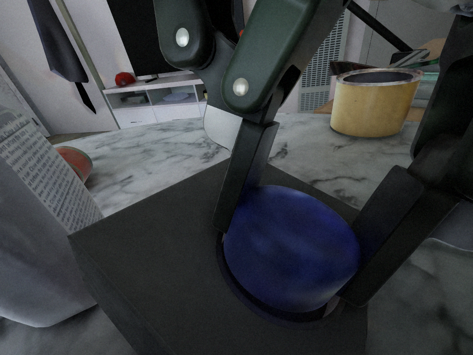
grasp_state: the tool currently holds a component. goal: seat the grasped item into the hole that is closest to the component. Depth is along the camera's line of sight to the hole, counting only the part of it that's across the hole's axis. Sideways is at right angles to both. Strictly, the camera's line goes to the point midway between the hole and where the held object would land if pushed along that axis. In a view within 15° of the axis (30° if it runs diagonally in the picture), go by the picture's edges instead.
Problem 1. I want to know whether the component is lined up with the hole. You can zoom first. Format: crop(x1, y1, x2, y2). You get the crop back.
crop(160, 95, 420, 355)
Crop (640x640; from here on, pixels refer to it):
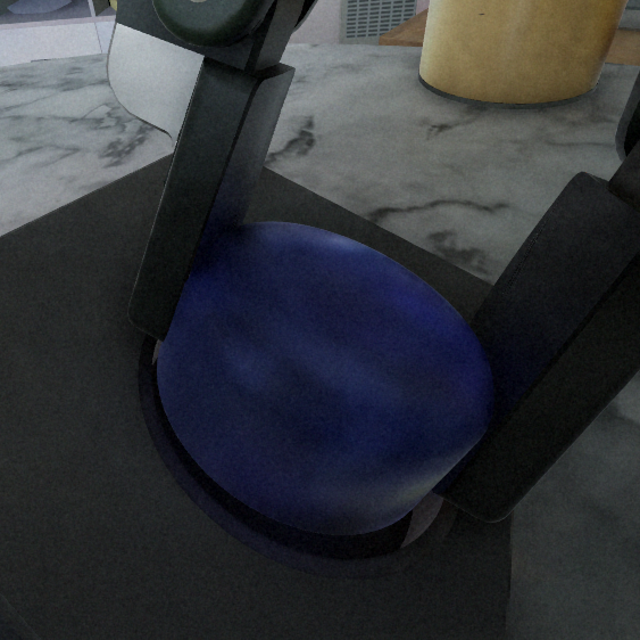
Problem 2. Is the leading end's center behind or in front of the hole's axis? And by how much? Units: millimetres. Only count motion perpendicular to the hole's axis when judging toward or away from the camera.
4 mm in front
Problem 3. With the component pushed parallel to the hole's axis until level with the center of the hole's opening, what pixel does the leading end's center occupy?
(284, 401)
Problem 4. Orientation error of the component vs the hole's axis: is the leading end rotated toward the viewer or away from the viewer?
Toward
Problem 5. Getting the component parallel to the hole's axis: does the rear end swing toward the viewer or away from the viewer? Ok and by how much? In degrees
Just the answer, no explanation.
4.9° toward
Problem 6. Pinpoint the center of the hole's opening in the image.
(299, 386)
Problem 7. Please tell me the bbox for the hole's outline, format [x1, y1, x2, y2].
[151, 281, 448, 559]
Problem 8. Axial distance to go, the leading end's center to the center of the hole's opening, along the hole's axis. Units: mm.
3 mm
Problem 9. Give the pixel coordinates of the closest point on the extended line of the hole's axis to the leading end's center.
(306, 374)
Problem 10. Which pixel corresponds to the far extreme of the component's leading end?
(331, 321)
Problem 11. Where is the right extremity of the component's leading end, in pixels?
(431, 479)
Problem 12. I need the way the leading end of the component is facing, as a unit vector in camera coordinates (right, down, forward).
[-0.25, 0.85, 0.47]
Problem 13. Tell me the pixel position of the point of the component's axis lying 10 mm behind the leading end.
(318, 336)
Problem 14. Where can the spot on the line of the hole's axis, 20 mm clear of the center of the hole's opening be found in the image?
(355, 290)
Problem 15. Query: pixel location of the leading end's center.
(291, 388)
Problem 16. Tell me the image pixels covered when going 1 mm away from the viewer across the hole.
5.0
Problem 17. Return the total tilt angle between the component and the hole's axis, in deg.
5.2
